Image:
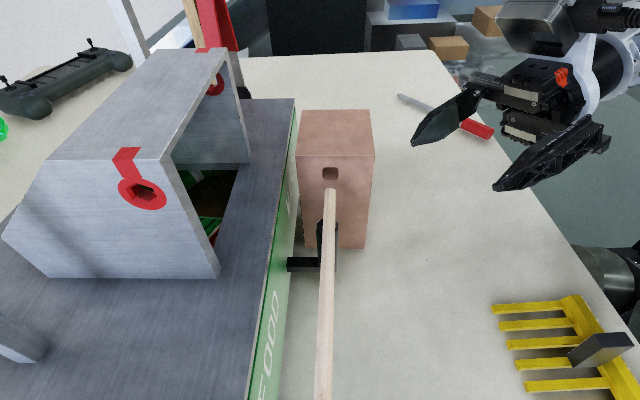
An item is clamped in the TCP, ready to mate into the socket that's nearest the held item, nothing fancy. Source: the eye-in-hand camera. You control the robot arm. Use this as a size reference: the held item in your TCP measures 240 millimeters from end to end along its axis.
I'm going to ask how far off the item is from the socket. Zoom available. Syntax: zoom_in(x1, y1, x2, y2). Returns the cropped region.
zoom_in(270, 150, 370, 250)
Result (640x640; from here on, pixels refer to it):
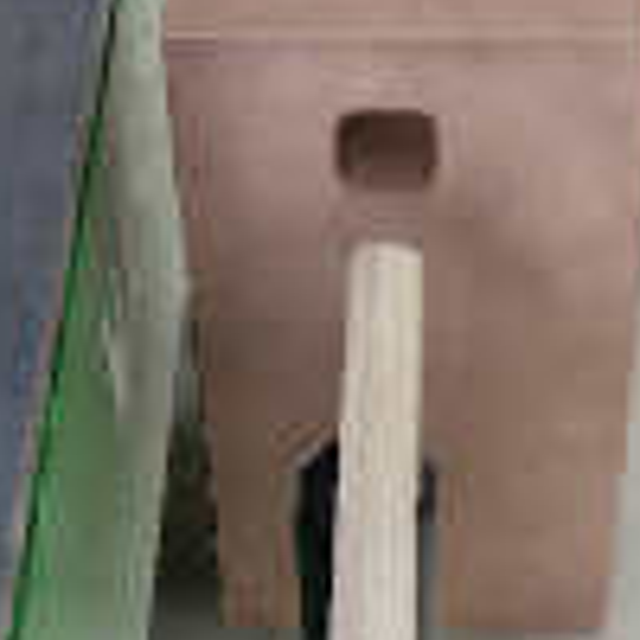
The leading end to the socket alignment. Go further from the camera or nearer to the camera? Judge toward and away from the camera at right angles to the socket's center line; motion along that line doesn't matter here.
Nearer
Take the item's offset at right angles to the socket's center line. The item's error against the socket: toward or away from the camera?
Away
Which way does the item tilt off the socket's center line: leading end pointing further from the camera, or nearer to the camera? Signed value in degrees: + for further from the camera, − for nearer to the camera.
+6
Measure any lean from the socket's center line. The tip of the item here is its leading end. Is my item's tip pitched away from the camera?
Yes.
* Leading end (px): (385,269)
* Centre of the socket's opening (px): (386,151)
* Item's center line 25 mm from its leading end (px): (380,421)
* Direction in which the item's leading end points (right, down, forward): [0.05, -0.64, 0.77]
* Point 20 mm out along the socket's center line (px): (383,269)
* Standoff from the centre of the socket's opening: 18.4 mm
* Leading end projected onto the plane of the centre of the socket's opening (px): (388,162)
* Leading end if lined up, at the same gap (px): (383,259)
